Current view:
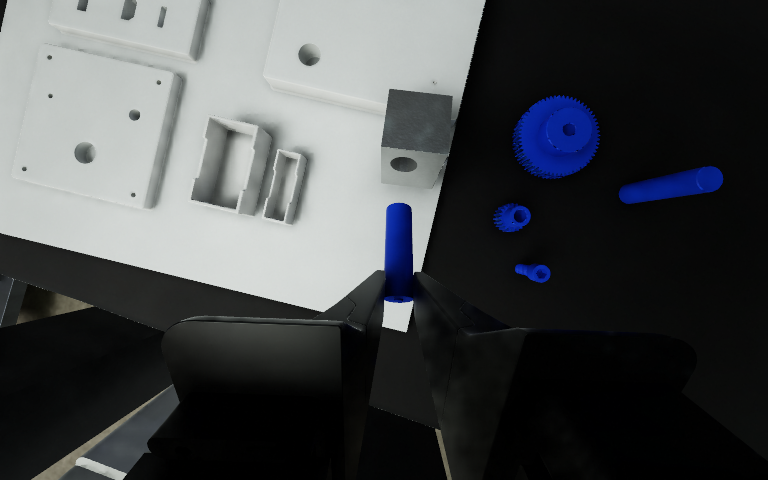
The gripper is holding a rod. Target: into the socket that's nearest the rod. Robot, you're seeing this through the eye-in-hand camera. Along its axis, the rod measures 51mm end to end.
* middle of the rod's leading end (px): (398,209)
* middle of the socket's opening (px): (403,164)
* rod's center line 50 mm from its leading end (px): (398,299)
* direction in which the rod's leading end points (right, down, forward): [0.03, -0.89, 0.45]
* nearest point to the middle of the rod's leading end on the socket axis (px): (397,215)
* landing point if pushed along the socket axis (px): (405,156)

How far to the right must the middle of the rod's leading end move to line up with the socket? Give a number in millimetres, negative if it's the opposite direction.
-0.3

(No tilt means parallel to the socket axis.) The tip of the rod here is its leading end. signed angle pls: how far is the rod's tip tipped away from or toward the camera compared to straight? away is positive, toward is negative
+13°

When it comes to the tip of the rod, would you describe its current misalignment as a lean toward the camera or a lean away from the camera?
Away

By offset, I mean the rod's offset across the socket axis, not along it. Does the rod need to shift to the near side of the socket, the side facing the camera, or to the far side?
far

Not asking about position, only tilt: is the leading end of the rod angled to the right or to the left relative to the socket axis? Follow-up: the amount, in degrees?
left, 5 deg

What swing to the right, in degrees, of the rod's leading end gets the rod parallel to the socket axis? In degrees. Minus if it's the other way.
5
